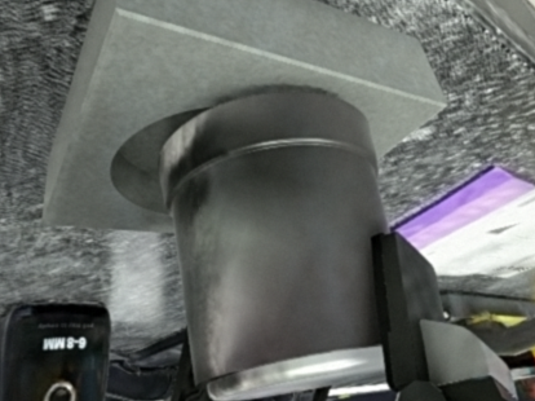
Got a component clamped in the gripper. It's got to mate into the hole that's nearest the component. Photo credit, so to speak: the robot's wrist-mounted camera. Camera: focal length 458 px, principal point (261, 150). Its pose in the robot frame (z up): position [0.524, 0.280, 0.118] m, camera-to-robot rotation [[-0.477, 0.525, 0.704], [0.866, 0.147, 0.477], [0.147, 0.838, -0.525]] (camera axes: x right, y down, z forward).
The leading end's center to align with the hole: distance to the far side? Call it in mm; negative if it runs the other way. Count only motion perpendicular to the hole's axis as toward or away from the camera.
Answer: 11

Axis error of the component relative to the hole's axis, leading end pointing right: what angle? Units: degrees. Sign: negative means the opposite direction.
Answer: 0

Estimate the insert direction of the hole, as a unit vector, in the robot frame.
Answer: [0.00, 0.00, -1.00]

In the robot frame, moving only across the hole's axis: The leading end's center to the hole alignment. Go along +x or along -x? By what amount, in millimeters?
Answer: +x, 18 mm

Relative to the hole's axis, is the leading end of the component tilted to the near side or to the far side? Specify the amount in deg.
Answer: near side, 1°

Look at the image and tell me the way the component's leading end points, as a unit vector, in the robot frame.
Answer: [-0.01, -0.02, -1.00]
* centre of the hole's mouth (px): (219, 171)
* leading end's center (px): (265, 157)
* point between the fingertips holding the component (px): (298, 274)
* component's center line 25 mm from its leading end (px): (277, 223)
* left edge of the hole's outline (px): (113, 187)
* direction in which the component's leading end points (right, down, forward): [-0.15, -0.85, 0.51]
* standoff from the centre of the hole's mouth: 3 mm
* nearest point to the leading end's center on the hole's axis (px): (220, 179)
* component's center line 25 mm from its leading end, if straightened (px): (277, 223)
